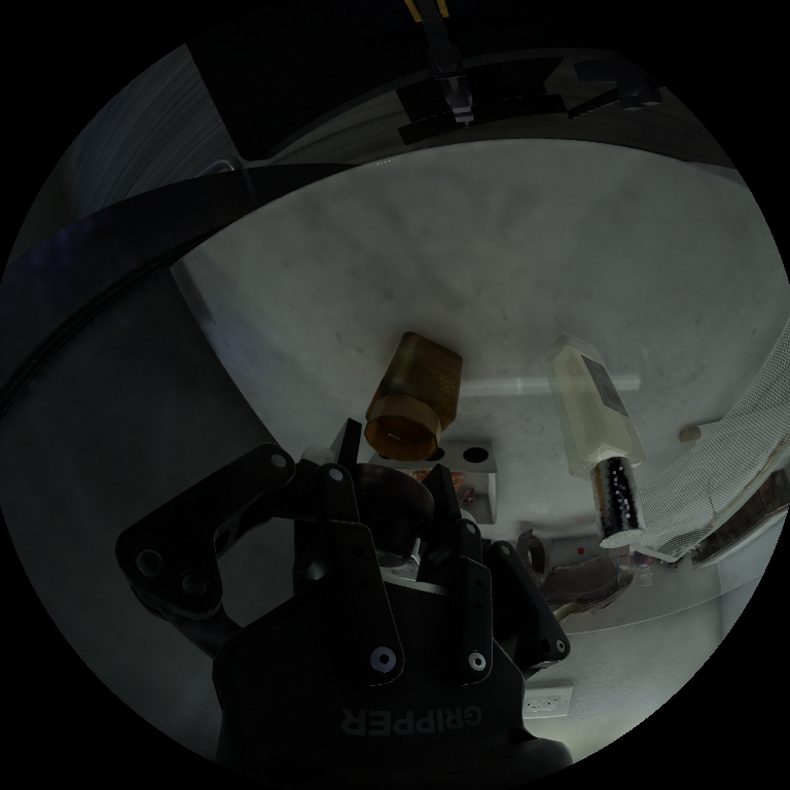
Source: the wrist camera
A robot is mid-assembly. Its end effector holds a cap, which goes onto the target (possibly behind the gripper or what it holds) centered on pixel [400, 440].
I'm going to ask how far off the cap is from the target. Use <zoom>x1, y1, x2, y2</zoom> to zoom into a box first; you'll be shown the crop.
<zoom>320, 400, 500, 580</zoom>
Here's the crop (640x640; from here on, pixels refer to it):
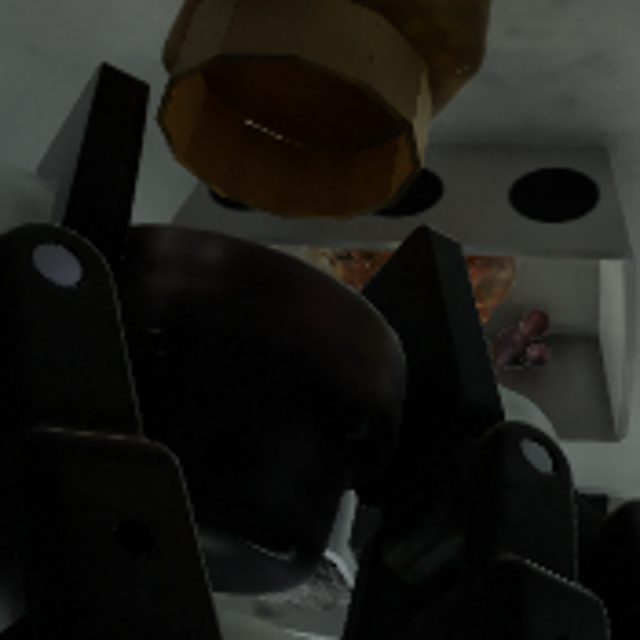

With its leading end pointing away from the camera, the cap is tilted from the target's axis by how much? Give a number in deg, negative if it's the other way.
5

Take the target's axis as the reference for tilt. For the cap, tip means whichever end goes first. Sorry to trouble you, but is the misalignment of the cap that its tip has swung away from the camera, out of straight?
Yes

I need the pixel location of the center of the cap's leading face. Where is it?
(229, 325)

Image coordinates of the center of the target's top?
(287, 145)

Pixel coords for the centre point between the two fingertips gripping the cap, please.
(249, 196)

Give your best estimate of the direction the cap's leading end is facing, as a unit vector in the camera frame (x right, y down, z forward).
[0.22, -0.61, 0.76]

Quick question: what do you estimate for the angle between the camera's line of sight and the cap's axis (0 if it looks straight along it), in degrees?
60°

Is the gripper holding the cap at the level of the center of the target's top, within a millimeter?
No

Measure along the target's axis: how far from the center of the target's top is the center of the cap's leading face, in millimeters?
29.5 mm

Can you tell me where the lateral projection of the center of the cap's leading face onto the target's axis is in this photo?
(236, 326)

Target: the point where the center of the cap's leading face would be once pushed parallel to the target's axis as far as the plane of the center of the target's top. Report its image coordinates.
(280, 144)

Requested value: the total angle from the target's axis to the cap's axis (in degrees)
5°
